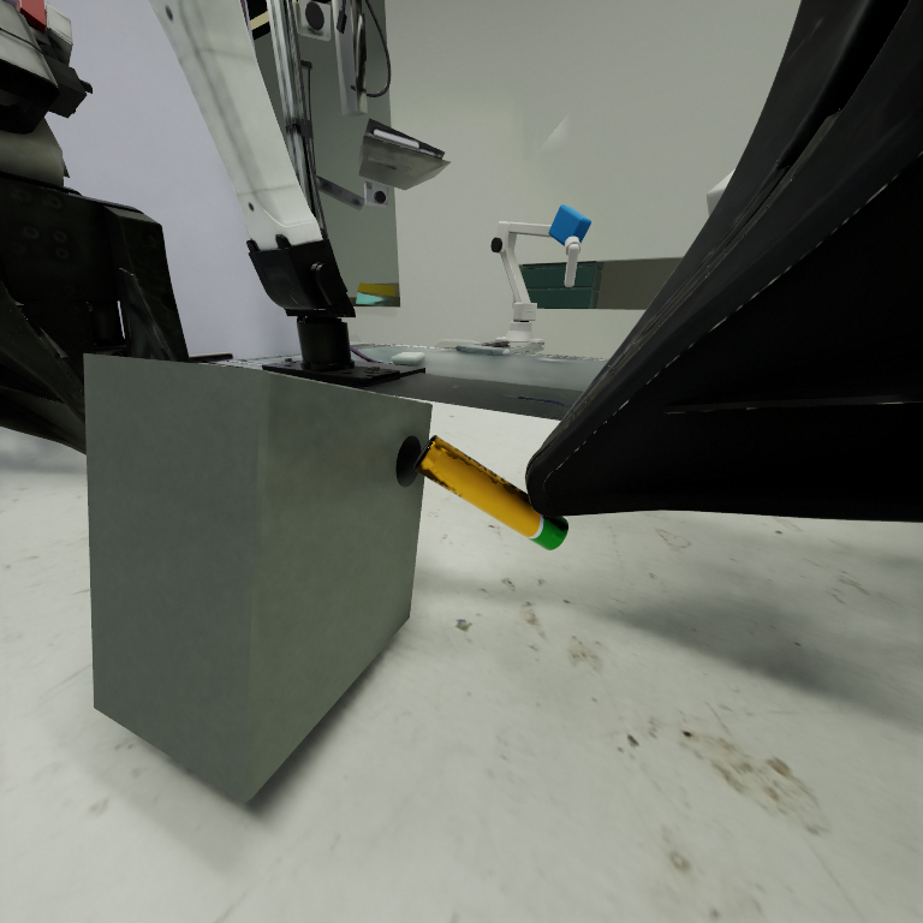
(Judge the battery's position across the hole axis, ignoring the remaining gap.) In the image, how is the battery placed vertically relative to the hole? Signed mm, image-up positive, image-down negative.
+3.1 mm
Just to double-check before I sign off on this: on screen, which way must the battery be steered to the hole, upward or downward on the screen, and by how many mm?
Downward, 3.1 mm
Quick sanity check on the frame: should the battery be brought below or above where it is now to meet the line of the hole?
Below
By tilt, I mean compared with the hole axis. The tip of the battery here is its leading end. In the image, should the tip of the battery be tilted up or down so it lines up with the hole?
down
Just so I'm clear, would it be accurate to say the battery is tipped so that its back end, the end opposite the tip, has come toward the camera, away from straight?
No
